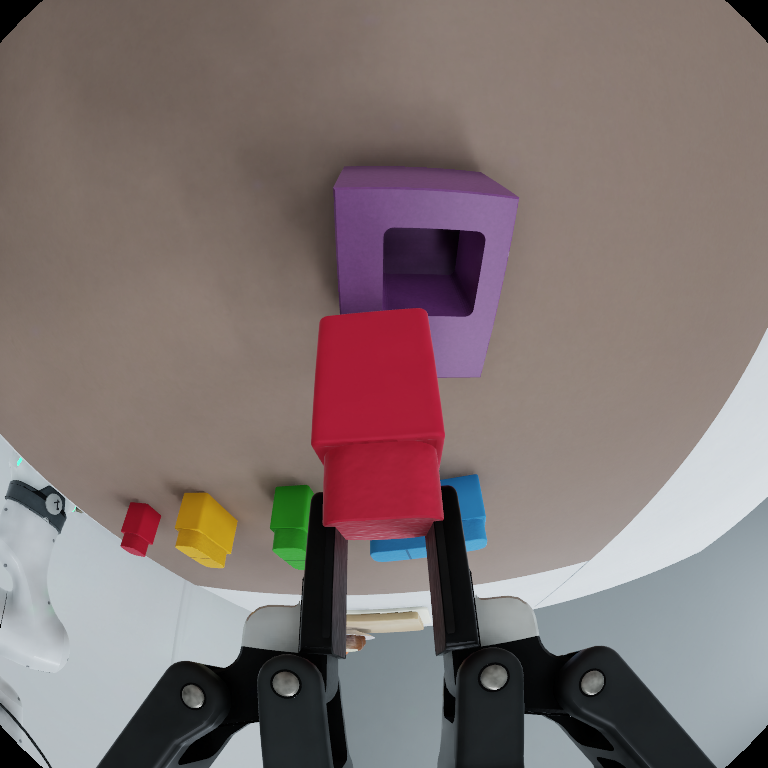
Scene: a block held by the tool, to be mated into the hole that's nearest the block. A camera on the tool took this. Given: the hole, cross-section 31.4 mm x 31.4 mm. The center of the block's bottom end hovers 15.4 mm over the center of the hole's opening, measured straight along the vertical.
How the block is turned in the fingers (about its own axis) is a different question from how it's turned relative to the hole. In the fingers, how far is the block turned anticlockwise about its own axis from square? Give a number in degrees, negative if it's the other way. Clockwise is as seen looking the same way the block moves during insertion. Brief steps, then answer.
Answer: Across its leading end, its midline runs from (327, 350) to (426, 342)
Square in the fingers, that would run from (327, 349) to (426, 344)
So it's rolled about 3° anticlockwise
=> 3
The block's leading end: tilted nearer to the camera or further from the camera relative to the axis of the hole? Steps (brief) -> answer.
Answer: If it were straight, the block would be seen about 37° from end-on
It's seen about 49° from end-on
Its back end leans 49 - 37 = 12° further from the camera, so its leading end points nearer to the camera
=> nearer
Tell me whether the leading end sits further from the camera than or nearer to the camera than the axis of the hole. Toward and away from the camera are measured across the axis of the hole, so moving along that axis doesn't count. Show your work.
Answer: Leading end at (377, 346), hole at (432, 275)
Gap along the axis ≈ 15.4 mm
Pushed straight in, it lands at (376, 319)
Its miss has a component of 36.1 px further from the camera
Scale that way ≈ 2.62 px/mm
Offset = 36.1 / 2.62 = 13.8 mm
=> further
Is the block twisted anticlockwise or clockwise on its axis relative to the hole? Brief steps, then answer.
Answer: Across its leading end, its midline runs from (327, 350) to (426, 342)
Matched to the hole, that would run from (327, 347) to (426, 346)
So it's rolled about 6° anticlockwise
=> anticlockwise
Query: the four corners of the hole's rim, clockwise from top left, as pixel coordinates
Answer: (383, 227), (486, 232), (472, 317), (382, 315)
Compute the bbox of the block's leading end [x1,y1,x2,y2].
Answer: [317, 306, 427, 379]
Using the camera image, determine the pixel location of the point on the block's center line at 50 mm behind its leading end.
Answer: (384, 509)
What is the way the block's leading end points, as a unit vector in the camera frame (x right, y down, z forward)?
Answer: [-0.04, -0.82, 0.57]
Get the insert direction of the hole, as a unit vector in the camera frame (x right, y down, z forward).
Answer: [-0.03, -0.69, 0.72]
